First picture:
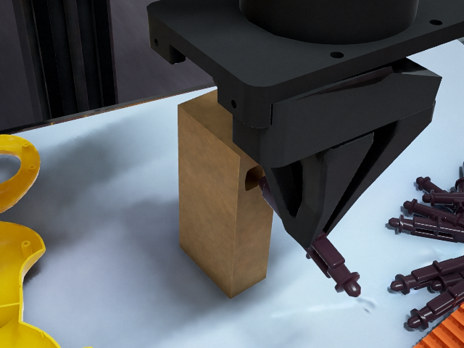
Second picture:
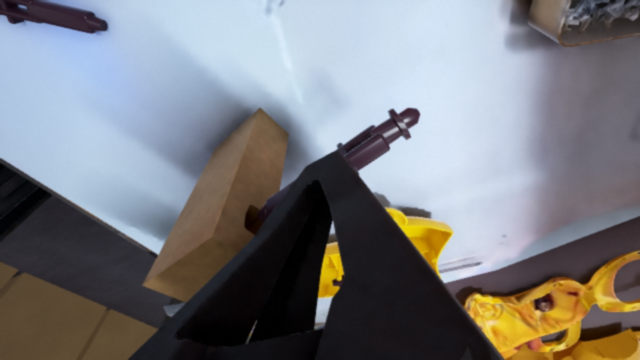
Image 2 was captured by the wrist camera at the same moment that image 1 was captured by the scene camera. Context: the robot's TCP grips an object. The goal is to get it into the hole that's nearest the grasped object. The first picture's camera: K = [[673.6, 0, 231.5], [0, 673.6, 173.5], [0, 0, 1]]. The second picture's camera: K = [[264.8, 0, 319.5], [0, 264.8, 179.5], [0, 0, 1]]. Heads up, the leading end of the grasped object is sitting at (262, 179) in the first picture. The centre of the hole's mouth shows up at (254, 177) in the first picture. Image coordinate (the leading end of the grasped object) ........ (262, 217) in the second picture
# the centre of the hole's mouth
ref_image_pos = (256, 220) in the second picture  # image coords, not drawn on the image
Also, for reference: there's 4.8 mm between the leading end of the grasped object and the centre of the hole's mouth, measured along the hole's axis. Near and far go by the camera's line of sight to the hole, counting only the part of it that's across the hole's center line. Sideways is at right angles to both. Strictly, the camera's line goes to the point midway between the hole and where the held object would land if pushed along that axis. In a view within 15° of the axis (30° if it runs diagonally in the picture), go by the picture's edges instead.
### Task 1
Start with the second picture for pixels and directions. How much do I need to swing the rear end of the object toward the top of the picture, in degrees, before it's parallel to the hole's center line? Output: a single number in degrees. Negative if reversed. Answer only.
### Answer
-0.8
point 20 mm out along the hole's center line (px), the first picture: (284, 202)
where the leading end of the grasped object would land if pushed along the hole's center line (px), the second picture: (253, 223)
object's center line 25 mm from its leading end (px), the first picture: (296, 220)
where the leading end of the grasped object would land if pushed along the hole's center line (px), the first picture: (255, 173)
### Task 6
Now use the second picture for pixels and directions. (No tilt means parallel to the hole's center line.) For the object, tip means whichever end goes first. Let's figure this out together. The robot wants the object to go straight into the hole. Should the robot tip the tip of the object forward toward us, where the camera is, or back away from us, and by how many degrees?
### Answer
Back away from us, 10.2 degrees.
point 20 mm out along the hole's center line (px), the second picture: (292, 196)
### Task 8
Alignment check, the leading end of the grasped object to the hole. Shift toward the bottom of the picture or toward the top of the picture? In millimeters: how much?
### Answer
up, 0.3 mm
